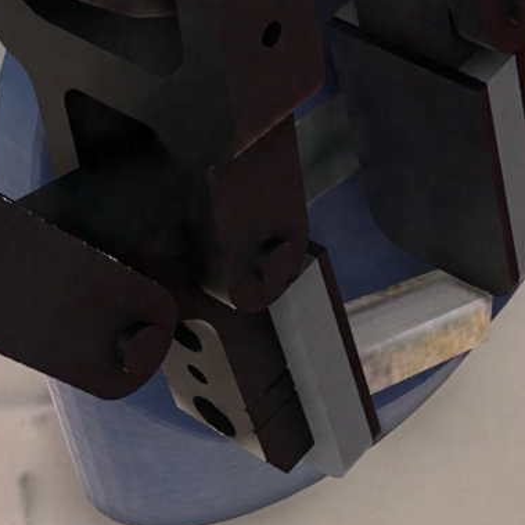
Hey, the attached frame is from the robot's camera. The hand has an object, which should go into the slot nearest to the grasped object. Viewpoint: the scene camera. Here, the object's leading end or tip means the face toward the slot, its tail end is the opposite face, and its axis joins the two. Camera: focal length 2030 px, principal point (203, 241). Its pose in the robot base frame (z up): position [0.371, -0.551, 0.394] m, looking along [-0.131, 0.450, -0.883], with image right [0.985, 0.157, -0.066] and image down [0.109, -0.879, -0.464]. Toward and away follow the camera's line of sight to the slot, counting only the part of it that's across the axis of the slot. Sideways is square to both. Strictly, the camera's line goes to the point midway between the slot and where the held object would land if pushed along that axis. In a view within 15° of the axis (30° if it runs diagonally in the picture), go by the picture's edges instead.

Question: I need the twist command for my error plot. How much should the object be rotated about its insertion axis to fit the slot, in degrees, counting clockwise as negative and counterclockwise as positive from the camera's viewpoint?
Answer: 26°
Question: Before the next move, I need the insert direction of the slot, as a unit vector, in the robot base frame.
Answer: [-0.65, 0.58, -0.49]
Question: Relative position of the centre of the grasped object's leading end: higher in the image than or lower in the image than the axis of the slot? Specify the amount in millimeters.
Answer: 17.4 mm lower
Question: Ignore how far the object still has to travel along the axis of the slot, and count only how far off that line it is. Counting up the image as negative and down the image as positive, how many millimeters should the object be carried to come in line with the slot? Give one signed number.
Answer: -17.4 mm
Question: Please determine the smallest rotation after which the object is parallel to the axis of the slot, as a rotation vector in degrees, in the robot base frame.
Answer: [0, -7, -8]
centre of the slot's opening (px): (338, 137)
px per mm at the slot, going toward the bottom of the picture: 7.8
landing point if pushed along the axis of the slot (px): (285, 263)
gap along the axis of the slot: 17.3 mm
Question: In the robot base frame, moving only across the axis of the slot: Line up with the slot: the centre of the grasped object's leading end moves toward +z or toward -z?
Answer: +z
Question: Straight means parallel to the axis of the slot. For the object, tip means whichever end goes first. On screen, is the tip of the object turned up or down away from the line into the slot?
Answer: down
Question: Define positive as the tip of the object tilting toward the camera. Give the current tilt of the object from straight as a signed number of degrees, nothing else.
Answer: 9
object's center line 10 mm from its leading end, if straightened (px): (409, 346)
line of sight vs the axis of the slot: 40°
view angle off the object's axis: 53°
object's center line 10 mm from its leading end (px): (421, 342)
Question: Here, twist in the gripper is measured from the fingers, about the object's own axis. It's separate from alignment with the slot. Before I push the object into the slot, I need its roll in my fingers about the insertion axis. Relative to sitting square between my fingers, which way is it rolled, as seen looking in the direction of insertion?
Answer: Clockwise
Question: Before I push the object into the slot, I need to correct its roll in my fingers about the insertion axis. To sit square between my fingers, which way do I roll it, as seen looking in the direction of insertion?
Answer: Counterclockwise
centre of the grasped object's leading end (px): (361, 314)
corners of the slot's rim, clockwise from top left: (230, 174), (416, 37), (442, 101), (260, 238)
